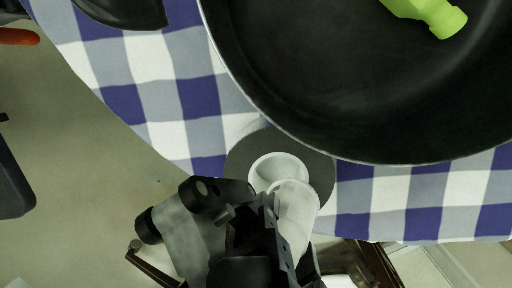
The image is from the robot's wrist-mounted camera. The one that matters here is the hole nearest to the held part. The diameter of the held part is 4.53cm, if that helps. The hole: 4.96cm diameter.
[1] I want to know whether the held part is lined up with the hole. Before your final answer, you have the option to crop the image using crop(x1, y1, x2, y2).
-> crop(210, 110, 350, 250)
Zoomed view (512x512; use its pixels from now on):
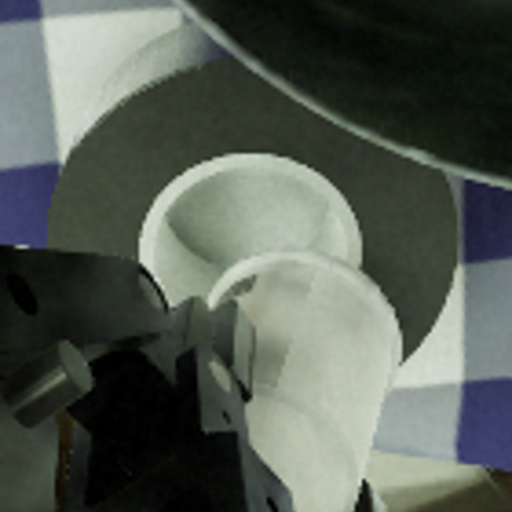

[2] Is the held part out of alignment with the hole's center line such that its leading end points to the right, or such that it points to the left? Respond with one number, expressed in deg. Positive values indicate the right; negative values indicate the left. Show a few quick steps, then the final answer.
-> Leading end at (300, 336)
30 mm back along its center line: (275, 409)
If it were straight, that would be at (313, 422)
The difference has a component of 36.5 px to the left
At about 5.05 px/mm, that's 36.5 / 5.05 = 7.2 mm
Its tail end leans asin(7.2 / 30) = 14° that way, so its leading end points to the right
Final answer: +14

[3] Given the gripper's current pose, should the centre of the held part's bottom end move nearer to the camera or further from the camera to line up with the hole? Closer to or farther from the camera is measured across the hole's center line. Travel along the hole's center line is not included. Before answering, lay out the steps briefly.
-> Leading end at (300, 336), hole at (249, 255)
Gap along the axis ≈ 28.2 mm
Pushed straight in, it lands at (290, 274)
Its miss has a component of 22.7 px further from the camera
Scale that way ≈ 3.41 px/mm
Offset = 22.7 / 3.41 = 6.7 mm
Final answer: Nearer

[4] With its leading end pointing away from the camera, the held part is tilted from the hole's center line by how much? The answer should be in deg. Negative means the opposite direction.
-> +6
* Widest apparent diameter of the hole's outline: 193 px
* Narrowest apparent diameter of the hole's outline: 170 px
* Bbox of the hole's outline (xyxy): [153, 167, 345, 337]
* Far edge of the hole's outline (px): (259, 337)
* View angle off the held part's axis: 30°
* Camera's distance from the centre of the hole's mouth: 23.6 cm
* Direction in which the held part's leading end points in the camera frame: [0.30, -0.27, 0.92]
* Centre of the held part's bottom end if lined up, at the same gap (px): (253, 315)
